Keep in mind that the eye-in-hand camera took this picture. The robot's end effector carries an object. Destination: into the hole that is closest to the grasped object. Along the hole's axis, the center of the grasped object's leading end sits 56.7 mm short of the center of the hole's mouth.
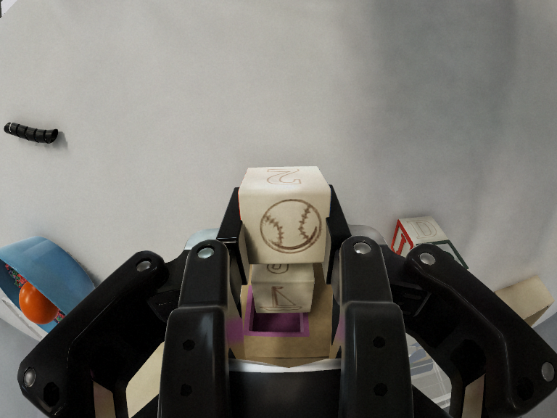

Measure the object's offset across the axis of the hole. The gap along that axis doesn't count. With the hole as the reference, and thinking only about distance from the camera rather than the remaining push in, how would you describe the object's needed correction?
Further from the camera
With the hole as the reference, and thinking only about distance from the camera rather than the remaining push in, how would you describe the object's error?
Closer to the camera than the target
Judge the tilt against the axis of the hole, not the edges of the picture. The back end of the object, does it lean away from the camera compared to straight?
Yes
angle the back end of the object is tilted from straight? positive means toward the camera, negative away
-9°
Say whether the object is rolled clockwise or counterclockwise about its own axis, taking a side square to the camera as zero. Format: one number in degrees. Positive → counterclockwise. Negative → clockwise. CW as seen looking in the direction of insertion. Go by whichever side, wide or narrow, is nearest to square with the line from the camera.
1
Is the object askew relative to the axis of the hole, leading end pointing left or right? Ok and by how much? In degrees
Right, 2°
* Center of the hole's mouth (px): (276,309)
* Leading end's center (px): (284,244)
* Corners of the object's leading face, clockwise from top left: (252,227), (315,226), (325,264), (245,266)
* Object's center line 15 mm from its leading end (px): (284,212)
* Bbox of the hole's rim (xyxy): [248, 289, 303, 332]
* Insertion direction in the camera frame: [-0.01, 0.83, 0.55]
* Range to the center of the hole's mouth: 14.9 cm
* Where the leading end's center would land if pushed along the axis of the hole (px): (281,314)
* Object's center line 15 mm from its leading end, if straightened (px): (285,215)
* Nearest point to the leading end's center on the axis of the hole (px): (277,238)
